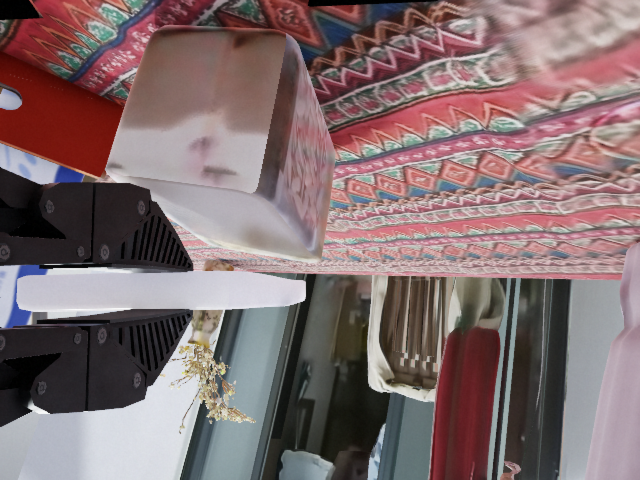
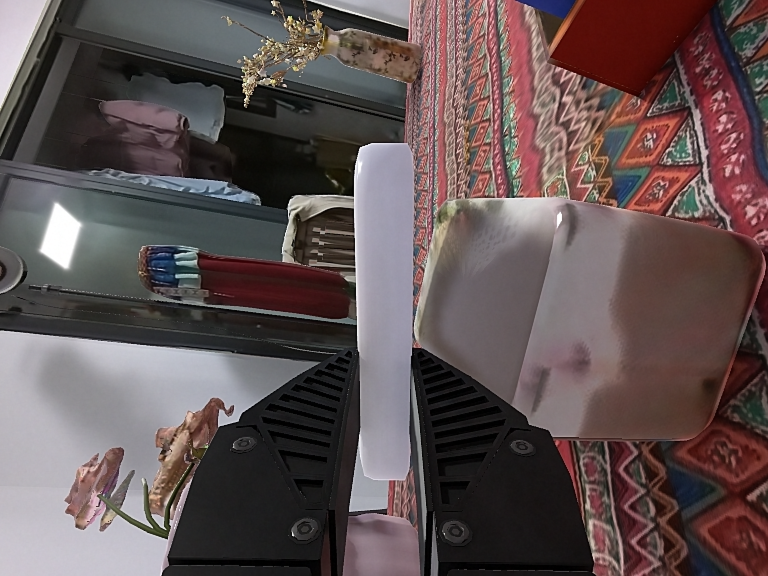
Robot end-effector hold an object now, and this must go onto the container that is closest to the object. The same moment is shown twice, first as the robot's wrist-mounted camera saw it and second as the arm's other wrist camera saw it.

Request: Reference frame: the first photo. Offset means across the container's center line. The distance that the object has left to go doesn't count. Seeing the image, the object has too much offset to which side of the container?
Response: The left
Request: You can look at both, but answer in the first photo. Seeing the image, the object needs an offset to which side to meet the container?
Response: The right
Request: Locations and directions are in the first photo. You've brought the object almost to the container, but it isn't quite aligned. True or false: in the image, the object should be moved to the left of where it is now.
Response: False
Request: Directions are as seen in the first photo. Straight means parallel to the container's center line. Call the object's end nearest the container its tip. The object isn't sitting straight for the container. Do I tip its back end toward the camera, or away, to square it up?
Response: Toward
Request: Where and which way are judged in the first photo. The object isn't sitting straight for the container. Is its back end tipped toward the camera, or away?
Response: Away
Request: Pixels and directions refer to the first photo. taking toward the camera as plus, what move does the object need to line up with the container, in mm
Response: -7.4 mm
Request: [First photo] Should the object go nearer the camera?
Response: No
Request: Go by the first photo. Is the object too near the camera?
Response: Yes
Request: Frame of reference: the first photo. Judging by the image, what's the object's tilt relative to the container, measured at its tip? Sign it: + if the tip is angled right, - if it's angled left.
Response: -15°
